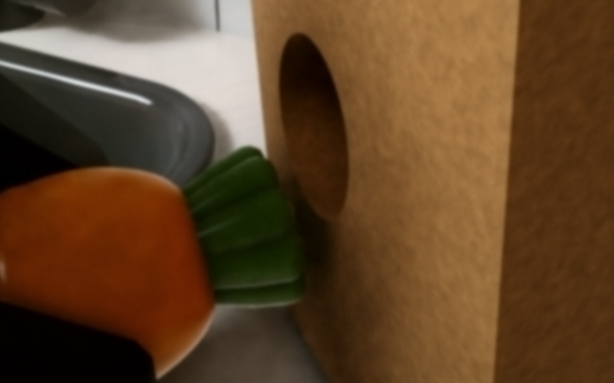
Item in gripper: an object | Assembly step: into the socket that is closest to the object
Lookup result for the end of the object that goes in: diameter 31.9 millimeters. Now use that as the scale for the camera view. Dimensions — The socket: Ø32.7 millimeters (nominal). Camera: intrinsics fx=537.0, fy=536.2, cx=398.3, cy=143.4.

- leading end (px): (294, 216)
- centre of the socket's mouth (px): (309, 128)
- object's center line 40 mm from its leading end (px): (61, 292)
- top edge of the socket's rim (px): (289, 36)
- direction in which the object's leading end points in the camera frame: [0.87, -0.26, 0.43]
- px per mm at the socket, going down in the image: 5.7
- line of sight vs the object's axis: 77 deg
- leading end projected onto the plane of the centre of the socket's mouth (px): (303, 213)
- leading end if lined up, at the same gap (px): (298, 130)
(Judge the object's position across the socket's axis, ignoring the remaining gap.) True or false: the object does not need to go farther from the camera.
True
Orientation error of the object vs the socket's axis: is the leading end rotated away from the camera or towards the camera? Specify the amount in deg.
towards, 2 deg
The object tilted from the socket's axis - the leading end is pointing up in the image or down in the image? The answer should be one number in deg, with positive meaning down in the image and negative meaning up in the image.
-4
